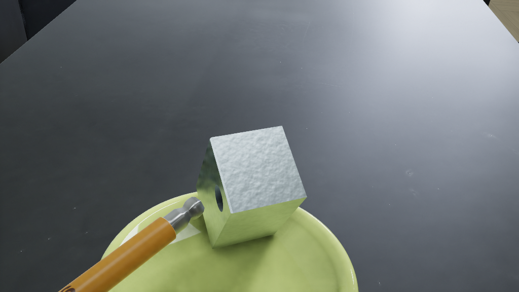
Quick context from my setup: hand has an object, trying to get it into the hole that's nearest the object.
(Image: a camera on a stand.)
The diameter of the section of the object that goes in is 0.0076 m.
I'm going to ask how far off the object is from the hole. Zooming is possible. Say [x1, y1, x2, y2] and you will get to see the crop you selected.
[90, 140, 240, 290]
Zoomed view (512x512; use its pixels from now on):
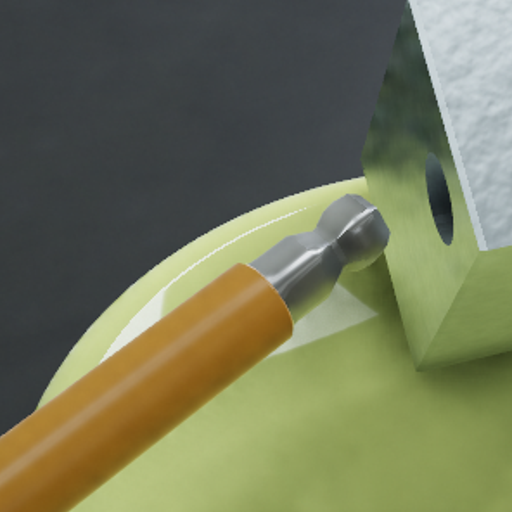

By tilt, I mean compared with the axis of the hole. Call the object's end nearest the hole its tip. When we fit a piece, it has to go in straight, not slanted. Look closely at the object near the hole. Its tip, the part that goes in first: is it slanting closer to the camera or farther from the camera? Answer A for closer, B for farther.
B

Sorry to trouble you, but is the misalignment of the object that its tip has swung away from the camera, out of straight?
Yes
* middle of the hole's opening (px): (439, 198)
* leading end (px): (372, 217)
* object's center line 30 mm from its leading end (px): (75, 441)
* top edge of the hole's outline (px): (429, 152)
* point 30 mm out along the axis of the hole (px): (82, 273)
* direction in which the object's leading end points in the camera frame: [0.69, -0.51, 0.51]
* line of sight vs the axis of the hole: 77°
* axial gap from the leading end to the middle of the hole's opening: 5.9 mm
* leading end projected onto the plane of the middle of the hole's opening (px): (439, 203)
